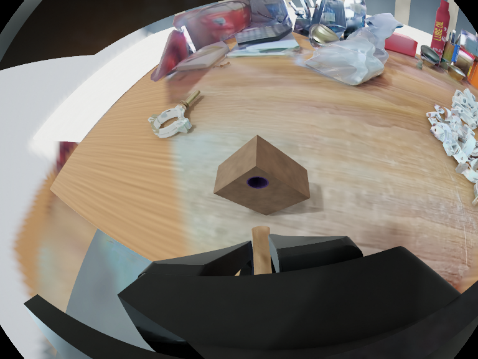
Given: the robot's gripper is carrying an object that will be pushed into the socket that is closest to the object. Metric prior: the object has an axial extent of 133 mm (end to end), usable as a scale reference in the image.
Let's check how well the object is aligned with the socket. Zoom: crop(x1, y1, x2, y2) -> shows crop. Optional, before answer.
crop(170, 90, 350, 270)
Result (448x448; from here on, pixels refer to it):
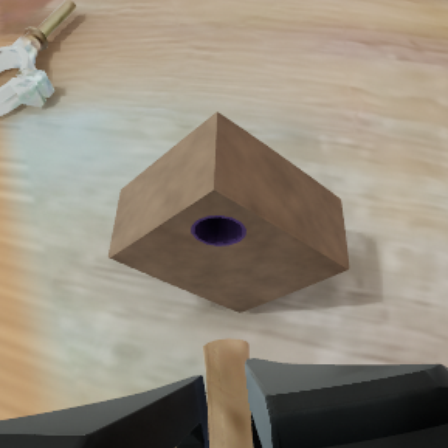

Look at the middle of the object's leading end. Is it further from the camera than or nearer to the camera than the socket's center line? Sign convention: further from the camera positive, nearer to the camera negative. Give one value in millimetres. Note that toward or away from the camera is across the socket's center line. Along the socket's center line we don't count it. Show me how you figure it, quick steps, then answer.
Leading end at [225, 346], socket at [218, 231]
Gap along the axis ≈ 37.5 mm
Pushed straight in, it lands at [230, 223]
Its miss has a component of 8.6 px nearer to the camera
Scale that way ≈ 1.86 px/mm
Offset = 8.6 / 1.86 = 4.6 mm
So: -4.6

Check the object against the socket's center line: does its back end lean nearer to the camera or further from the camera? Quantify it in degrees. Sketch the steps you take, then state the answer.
Leading end at [225, 346]
20 mm back along its center line: [231, 424]
If it were straight, that would be at [221, 424]
The difference has a component of 0.1 px nearer to the camera
At about 0.71 px/mm, that's 0.1 / 0.71 = 0.1 mm
Its back end leans asin(0.1 / 20) = 0° that way
So: 0°

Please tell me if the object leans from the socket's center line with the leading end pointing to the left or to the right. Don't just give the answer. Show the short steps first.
Leading end at [225, 346]
20 mm back along its center line: [231, 424]
If it were straight, that would be at [221, 424]
The difference has a component of 9.7 px to the right
At about 4.2 px/mm, that's 9.7 / 4.2 = 2.3 mm
Its back end leans asin(2.3 / 20) = 7° that way, so its leading end points to the left
So: left
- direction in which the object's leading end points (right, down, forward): [-0.02, -0.82, 0.56]
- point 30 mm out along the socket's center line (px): [213, 325]
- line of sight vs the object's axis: 71°
